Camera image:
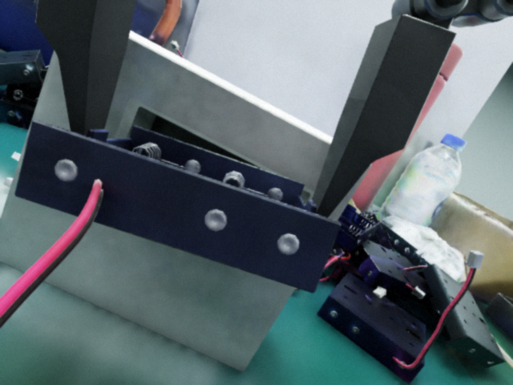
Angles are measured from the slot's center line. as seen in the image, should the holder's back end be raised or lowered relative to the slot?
it should be lowered.

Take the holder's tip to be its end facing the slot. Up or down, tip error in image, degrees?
Down 6.7°

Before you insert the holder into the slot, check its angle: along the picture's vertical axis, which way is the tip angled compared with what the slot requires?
Down

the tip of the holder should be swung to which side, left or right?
right

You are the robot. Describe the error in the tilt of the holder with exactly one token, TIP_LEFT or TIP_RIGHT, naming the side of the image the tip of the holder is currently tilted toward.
TIP_LEFT

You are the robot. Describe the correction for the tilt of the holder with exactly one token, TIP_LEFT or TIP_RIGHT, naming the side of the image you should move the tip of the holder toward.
TIP_RIGHT

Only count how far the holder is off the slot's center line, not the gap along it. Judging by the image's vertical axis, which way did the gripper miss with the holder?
Up

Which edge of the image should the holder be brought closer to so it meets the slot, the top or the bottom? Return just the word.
bottom

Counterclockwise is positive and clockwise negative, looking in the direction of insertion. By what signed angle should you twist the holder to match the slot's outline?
-8.3°

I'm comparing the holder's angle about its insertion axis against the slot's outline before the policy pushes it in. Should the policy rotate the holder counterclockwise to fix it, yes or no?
No.

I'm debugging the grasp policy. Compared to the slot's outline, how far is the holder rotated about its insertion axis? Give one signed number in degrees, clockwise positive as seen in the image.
-8.3°
